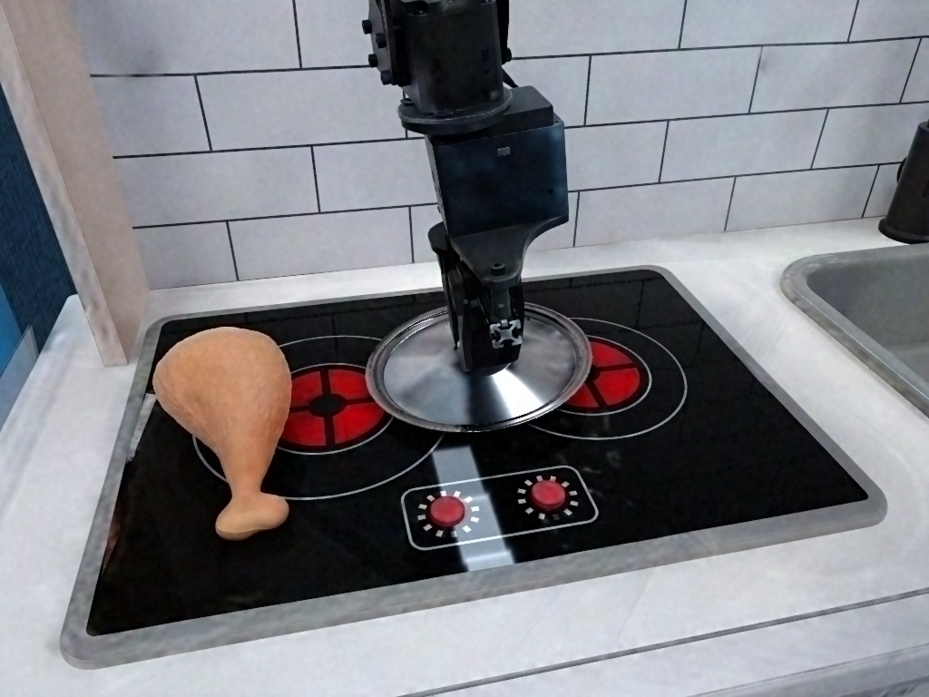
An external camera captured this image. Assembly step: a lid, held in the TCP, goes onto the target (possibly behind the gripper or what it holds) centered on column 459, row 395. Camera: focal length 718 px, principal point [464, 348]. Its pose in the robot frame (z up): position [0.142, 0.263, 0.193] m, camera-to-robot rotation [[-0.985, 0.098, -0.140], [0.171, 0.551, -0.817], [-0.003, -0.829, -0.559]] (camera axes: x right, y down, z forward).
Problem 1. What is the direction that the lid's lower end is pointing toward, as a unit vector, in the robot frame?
[-0.10, 0.02, -0.99]
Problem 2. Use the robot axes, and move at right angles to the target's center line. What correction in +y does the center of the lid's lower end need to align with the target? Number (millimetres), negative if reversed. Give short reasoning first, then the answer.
Move right ≈ -8.3 mm, along [-0.98, 0.18, 0.00]
Move away from the camera ≈ -15.1 mm, along [-0.18, -0.98, 0.00]
y: -8.3 × 0.18 + -15.1 × -0.98 = 13.3 mm
Answer: 13.3
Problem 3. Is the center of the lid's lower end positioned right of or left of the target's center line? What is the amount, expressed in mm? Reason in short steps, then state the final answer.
Lower end at [478, 364], target at [459, 395]
Gap along the axis ≈ 5.9 mm
Pushed straight on, it lands at [478, 374]
Its miss has a component of 19.0 px right
Scale that way ≈ 2.28 px/mm
Offset = 19.0 / 2.28 = 8.3 mm
Answer: right, 8.3 mm
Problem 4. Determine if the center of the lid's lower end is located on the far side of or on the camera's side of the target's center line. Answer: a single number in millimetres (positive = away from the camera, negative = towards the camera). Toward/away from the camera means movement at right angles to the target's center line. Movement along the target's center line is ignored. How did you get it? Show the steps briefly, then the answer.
Lower end at [478, 364], target at [459, 395]
Gap along the axis ≈ 5.9 mm
Pushed straight on, it lands at [478, 374]
Its miss has a component of 20.7 px away from the camera
Scale that way ≈ 1.37 px/mm
Offset = 20.7 / 1.37 = 15.1 mm
Answer: 15.1
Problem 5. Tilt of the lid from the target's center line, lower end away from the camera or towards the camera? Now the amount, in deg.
0°
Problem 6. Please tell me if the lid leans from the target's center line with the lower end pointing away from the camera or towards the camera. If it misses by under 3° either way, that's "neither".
neither
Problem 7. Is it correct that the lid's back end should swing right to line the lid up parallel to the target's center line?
yes
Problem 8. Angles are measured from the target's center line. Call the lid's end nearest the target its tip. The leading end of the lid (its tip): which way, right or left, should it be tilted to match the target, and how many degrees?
Left, 6°
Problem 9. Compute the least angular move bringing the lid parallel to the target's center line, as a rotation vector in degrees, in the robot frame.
[-1, -6, 0]
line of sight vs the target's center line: 52°
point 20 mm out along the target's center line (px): [458, 357]
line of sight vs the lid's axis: 55°
